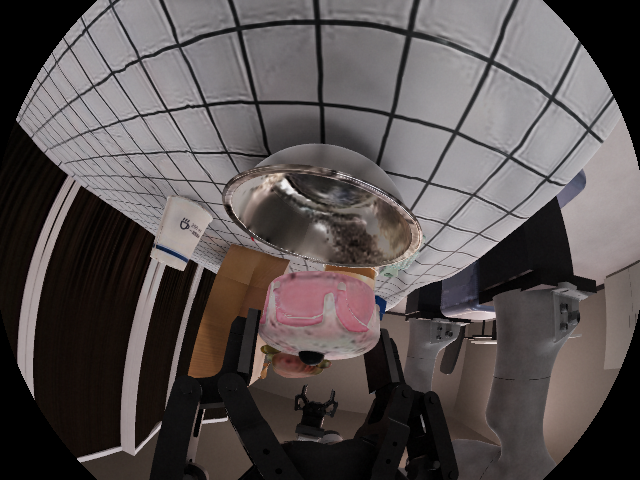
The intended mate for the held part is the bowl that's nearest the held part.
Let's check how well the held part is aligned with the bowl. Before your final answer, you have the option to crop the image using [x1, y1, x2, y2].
[200, 90, 560, 450]
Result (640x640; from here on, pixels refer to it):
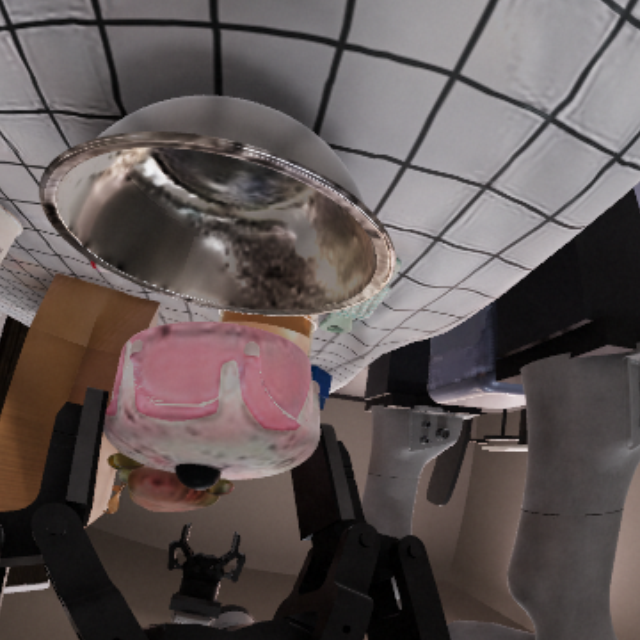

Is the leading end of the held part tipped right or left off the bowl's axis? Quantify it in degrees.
left, 7°

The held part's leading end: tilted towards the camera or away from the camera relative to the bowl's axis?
away

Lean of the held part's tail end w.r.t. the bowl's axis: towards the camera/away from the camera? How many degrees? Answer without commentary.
towards, 13°

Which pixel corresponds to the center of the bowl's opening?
(209, 257)

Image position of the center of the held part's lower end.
(219, 360)

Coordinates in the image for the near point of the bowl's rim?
(223, 153)

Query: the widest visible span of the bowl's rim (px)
341 px

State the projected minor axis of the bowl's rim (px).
150 px

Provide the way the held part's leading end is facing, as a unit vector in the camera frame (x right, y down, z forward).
[0.08, -0.82, 0.57]

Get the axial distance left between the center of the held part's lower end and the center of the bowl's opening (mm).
36.6 mm

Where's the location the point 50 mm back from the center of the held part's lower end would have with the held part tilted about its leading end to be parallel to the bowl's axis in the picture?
(187, 498)

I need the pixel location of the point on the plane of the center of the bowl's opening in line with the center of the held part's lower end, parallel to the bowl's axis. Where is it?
(239, 266)

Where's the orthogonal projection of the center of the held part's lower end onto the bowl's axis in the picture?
(186, 352)
